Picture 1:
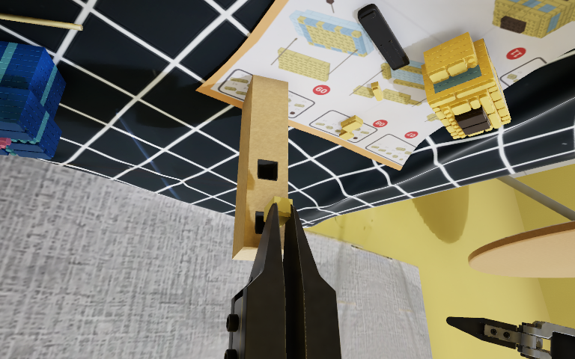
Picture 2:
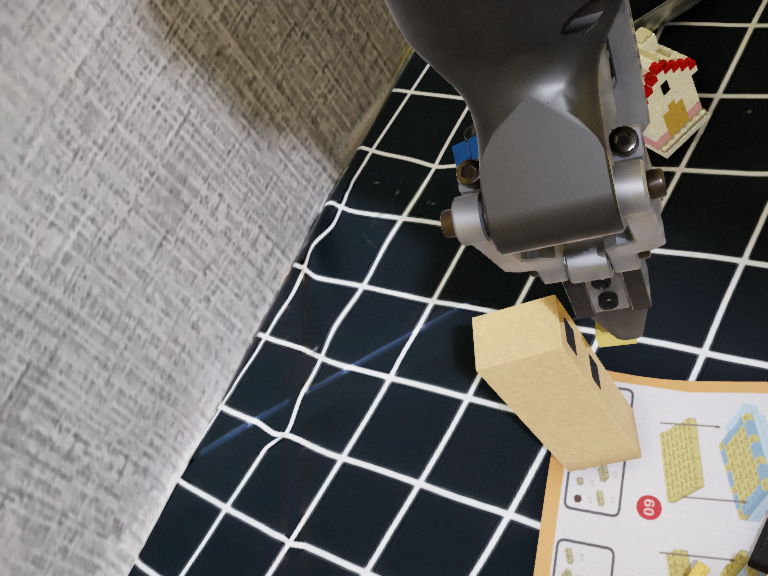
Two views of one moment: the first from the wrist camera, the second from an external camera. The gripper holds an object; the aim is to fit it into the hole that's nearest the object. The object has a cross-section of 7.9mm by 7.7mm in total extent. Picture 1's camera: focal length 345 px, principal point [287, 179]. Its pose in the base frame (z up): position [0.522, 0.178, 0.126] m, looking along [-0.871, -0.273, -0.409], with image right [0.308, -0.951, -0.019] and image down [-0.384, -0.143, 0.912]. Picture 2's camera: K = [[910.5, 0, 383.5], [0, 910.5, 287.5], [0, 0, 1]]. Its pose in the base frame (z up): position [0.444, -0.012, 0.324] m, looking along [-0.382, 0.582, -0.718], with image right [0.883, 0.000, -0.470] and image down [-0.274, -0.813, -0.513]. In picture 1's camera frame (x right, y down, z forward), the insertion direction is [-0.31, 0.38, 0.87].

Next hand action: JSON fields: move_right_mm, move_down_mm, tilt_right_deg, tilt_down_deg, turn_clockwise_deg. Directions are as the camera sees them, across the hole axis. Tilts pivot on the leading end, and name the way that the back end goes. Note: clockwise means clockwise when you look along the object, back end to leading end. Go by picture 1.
{"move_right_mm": -0.5, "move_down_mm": -0.1, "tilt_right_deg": -6, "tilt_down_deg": 7, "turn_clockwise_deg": -2}

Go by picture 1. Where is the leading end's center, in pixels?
[272, 217]

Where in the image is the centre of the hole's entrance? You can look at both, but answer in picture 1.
[266, 223]

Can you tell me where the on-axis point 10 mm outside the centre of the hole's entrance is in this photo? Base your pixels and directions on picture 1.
[272, 216]

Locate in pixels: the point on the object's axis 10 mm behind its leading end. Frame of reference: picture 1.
[281, 208]

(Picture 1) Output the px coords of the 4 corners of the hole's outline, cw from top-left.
[256, 212], [276, 214], [276, 234], [255, 232]

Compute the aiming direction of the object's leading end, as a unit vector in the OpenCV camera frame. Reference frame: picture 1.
[-0.40, 0.47, 0.79]

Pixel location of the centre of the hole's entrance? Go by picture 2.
[570, 336]

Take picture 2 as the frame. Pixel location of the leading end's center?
[596, 330]

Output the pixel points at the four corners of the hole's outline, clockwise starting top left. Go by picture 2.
[563, 317], [573, 330], [576, 355], [567, 341]

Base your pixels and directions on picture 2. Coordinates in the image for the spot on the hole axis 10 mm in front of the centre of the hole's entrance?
[601, 328]

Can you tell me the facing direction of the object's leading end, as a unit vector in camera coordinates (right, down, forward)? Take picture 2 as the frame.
[-0.93, 0.13, 0.35]

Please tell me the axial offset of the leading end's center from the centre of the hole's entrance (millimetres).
8

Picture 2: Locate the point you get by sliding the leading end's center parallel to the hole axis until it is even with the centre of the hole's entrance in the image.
[570, 337]

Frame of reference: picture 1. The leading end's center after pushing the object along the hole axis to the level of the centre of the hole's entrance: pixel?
[267, 223]

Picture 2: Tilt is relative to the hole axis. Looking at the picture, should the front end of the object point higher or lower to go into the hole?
lower

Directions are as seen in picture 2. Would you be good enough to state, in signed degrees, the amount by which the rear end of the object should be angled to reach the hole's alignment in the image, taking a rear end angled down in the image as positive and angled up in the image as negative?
-8°
